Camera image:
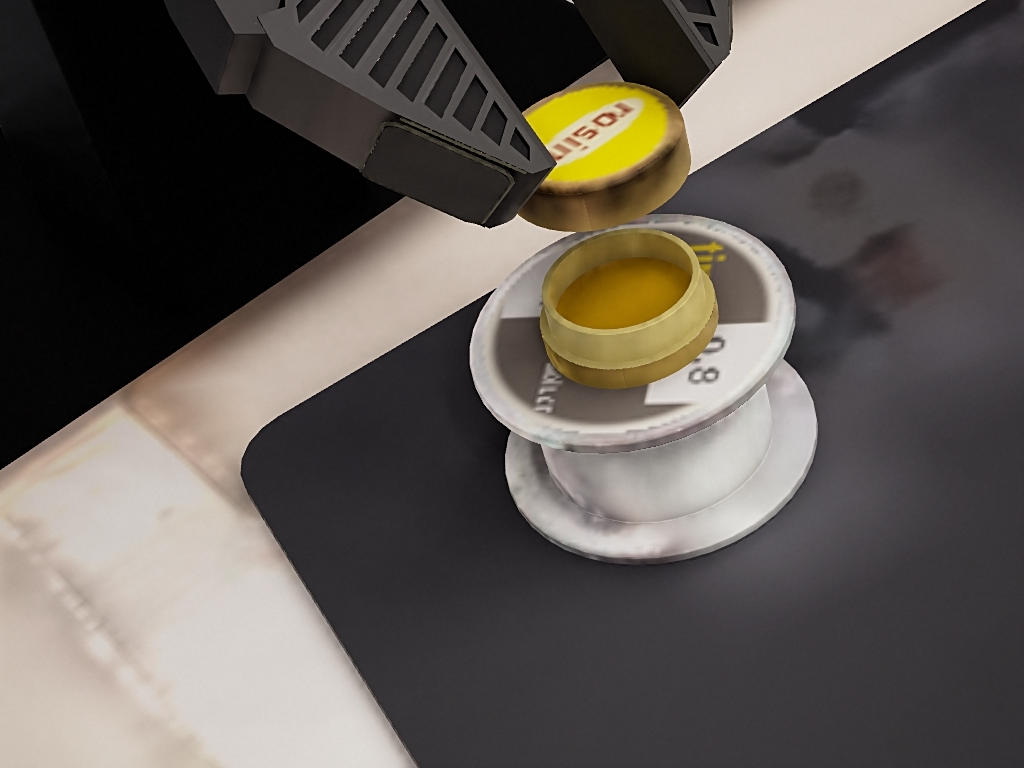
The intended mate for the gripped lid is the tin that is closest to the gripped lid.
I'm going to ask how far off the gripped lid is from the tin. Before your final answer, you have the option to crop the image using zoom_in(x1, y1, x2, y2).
zoom_in(470, 70, 780, 380)
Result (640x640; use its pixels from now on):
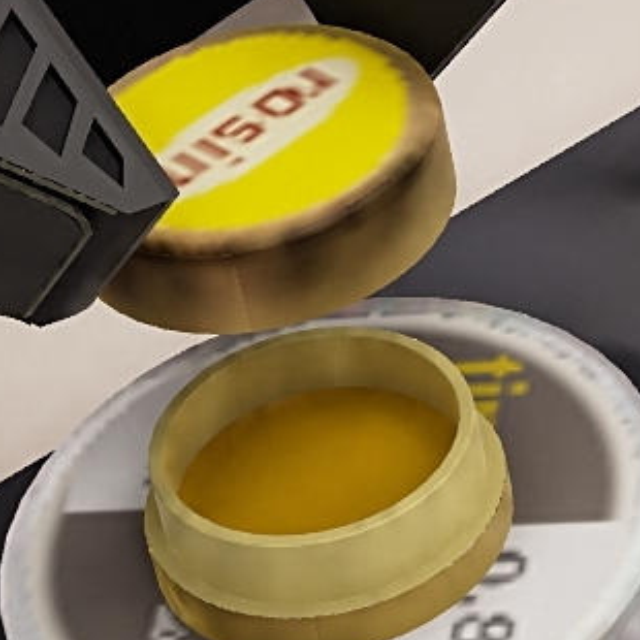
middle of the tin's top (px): [309, 432]
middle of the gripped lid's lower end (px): [264, 213]
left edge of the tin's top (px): [147, 471]
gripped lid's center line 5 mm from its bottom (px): [252, 161]
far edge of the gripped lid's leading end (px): [239, 108]
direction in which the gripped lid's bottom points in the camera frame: [0.22, 0.74, 0.64]
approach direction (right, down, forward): [0.21, 0.72, 0.66]
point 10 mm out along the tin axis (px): [287, 337]
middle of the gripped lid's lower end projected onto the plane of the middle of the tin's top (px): [315, 426]
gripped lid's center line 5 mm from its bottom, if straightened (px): [252, 162]
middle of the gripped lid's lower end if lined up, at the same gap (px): [259, 218]
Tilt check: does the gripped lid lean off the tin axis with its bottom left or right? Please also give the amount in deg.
0 deg
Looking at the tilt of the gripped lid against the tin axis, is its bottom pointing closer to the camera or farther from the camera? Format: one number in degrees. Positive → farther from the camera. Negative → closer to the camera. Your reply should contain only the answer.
-2
